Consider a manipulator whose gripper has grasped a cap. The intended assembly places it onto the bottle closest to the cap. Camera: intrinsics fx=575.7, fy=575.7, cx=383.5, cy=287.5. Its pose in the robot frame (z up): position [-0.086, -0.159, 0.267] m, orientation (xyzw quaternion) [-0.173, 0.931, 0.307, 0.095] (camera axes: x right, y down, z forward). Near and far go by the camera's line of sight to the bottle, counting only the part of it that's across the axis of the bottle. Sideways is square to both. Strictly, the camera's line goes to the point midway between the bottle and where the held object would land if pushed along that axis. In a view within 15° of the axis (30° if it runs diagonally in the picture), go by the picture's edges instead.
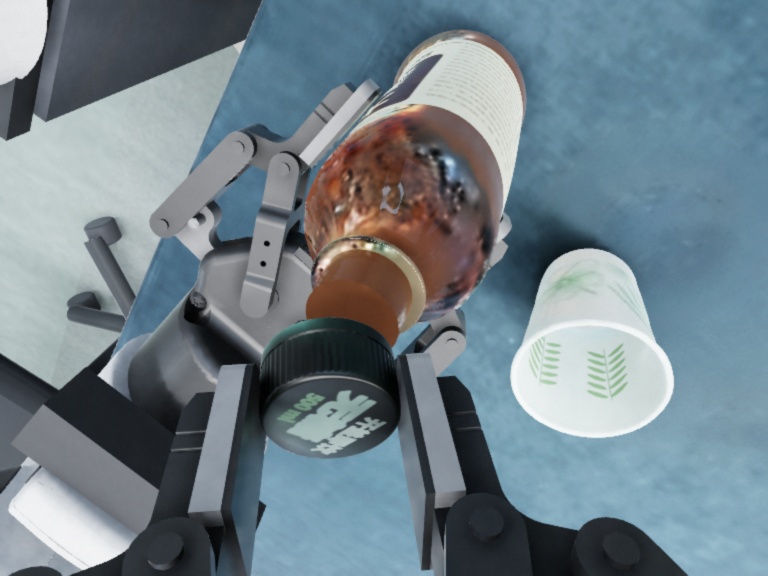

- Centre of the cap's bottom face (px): (328, 364)
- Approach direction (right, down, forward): [0.28, -0.54, 0.79]
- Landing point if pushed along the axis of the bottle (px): (351, 322)

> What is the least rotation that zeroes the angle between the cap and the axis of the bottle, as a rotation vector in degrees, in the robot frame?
[1, 23, 0]
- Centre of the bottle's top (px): (350, 321)

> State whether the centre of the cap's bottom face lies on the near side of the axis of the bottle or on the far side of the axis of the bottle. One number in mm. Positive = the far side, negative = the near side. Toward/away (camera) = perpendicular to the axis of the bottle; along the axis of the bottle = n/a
0

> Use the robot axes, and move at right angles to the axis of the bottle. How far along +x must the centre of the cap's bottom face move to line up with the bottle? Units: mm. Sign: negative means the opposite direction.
0
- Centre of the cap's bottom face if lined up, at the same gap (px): (327, 363)

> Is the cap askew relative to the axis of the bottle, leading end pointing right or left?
Left
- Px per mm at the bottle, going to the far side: 2.9
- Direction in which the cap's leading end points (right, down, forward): [-0.09, -0.66, 0.75]

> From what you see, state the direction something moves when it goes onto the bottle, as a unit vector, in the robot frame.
[0.00, 0.00, -1.00]
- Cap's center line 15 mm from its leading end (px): (329, 417)
